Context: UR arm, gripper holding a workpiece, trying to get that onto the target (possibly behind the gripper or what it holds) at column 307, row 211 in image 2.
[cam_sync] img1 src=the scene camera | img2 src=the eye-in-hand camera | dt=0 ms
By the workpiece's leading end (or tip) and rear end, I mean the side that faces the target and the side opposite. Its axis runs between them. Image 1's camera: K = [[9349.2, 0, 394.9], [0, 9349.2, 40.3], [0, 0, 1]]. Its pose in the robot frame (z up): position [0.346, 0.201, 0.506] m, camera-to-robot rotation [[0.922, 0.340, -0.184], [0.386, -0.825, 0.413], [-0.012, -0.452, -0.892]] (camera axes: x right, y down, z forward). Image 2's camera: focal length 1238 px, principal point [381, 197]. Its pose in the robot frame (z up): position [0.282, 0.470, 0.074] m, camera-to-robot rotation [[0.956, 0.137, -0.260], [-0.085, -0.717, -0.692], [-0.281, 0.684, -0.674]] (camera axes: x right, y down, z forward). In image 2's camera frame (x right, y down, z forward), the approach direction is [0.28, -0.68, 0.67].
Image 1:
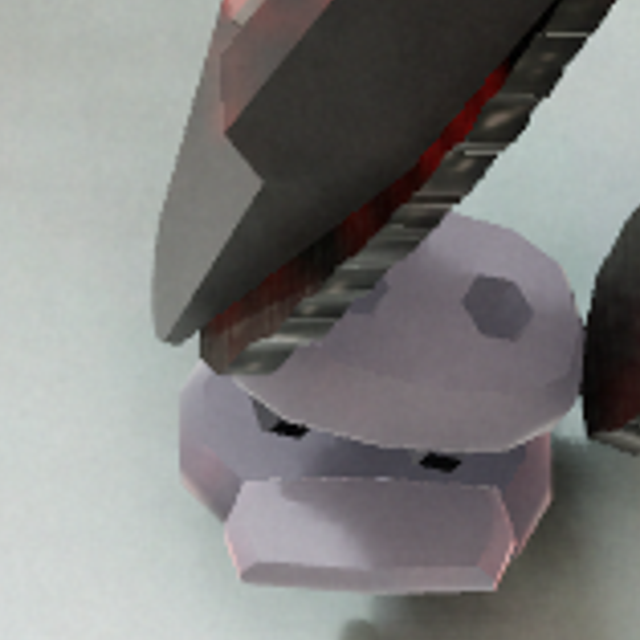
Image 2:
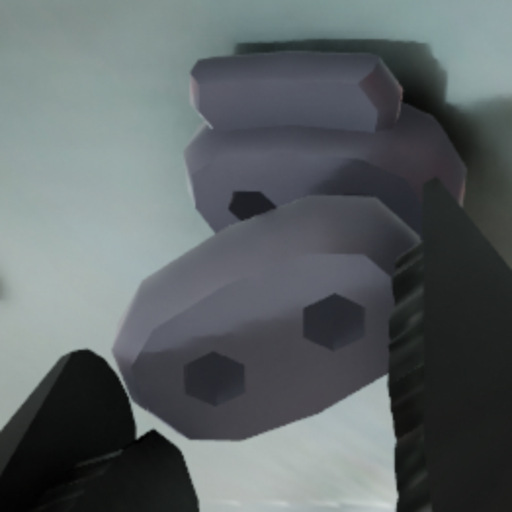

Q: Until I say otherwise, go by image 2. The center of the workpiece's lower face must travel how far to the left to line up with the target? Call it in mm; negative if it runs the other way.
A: 0.3
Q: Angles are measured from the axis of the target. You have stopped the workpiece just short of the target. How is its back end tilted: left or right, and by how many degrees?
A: Right, 13°
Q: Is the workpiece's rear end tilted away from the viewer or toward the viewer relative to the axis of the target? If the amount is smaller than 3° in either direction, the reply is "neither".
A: Toward
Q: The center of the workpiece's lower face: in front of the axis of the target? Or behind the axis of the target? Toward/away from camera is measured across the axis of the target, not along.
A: In front
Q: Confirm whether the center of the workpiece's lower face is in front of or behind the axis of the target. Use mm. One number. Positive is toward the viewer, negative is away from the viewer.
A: 0.7
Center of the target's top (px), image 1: [363, 419]
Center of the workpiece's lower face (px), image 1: [374, 353]
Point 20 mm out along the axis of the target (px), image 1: [358, 271]
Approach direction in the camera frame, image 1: [0.01, 0.45, 0.89]
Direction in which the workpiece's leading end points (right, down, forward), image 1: [-0.41, 0.49, 0.77]
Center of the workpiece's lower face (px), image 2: [275, 289]
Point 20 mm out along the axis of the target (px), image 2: [207, 426]
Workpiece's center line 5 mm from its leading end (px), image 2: [274, 331]
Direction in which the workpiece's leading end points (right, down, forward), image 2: [-0.06, -0.50, 0.87]
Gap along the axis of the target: 8.4 mm
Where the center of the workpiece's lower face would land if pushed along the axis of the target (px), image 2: [313, 206]
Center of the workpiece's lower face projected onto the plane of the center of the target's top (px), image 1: [376, 414]
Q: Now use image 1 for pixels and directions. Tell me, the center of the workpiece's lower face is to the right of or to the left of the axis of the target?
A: Right
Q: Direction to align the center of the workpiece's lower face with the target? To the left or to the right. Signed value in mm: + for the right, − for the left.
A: -0.7
